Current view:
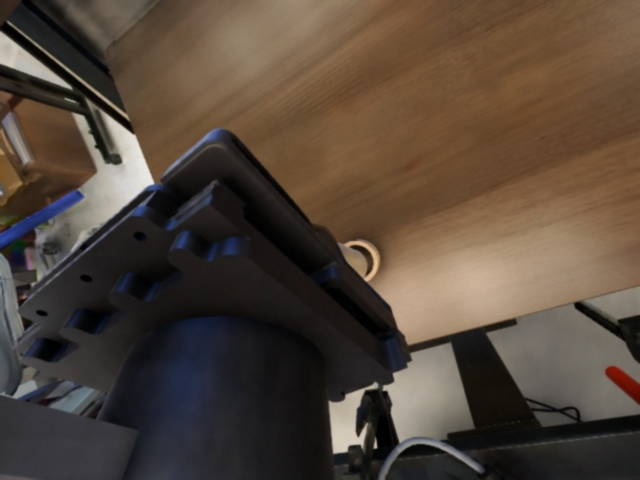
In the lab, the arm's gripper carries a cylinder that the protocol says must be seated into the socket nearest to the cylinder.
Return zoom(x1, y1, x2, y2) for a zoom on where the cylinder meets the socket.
zoom(310, 200, 410, 300)
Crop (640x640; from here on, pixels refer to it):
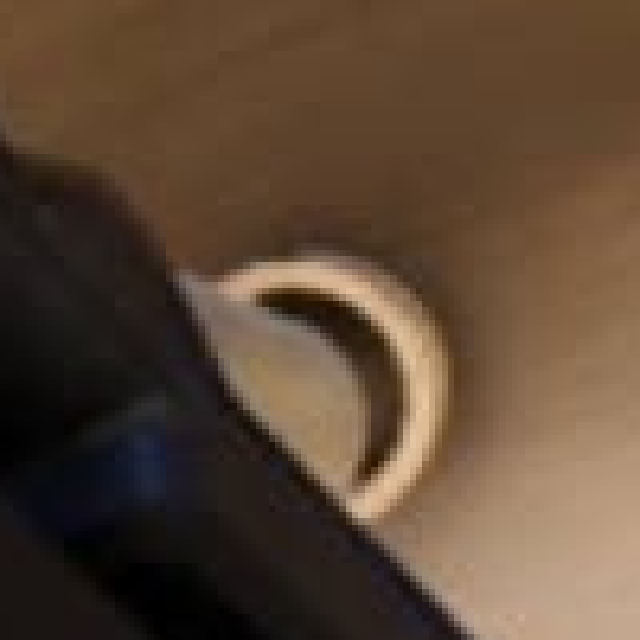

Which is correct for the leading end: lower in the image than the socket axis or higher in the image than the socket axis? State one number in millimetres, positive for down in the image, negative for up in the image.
0

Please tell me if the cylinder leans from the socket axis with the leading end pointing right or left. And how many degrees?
Hard to tell from this view: somewhere between 11.0° left and 18.0° right. I'd look again from closer, or from another side.

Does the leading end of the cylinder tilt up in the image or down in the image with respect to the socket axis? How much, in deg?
Can't tell exactly from this view: probably between 2.0° up and 27.0° down. A closer look or another angle would help.
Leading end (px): [264, 426]
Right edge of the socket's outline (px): [408, 406]
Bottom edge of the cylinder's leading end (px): [252, 536]
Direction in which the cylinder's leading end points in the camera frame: [0.44, 0.17, 0.88]
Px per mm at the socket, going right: 6.8

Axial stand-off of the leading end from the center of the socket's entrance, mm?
Hard to tell at this size: about 11 to 39 mm. A closer look would help.
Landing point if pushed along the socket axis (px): [296, 400]
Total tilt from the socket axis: 17.4°
